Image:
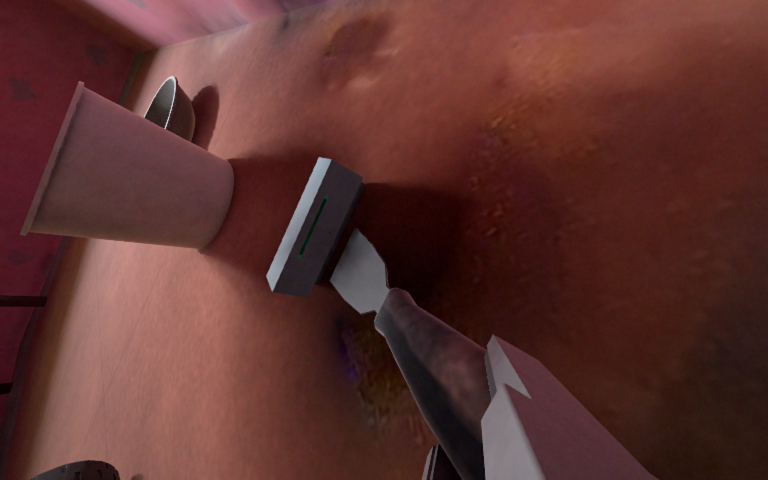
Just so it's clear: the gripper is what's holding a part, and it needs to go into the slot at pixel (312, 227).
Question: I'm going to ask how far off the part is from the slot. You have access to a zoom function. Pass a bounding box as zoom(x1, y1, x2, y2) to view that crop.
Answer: zoom(190, 130, 530, 470)
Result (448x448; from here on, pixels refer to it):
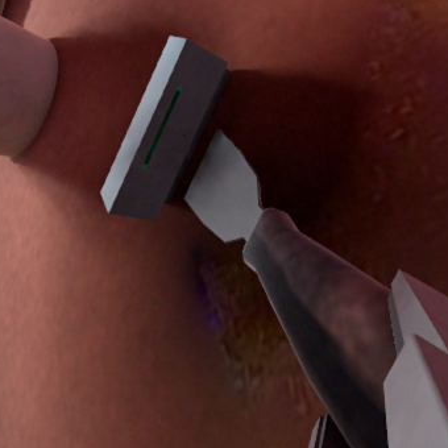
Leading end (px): (201, 163)
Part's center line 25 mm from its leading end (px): (213, 177)
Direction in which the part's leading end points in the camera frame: [-0.40, -0.25, 0.88]
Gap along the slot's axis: 19.8 mm
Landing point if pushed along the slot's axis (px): (189, 153)

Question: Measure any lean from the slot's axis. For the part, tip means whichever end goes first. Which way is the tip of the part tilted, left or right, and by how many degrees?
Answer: Right, 8 degrees

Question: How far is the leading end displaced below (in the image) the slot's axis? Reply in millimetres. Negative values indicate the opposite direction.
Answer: +20.9

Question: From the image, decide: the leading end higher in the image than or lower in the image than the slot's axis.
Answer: Lower

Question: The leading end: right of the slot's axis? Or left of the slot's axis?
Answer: Right

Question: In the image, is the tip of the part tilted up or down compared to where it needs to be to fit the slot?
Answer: down

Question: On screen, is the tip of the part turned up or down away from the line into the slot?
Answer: down
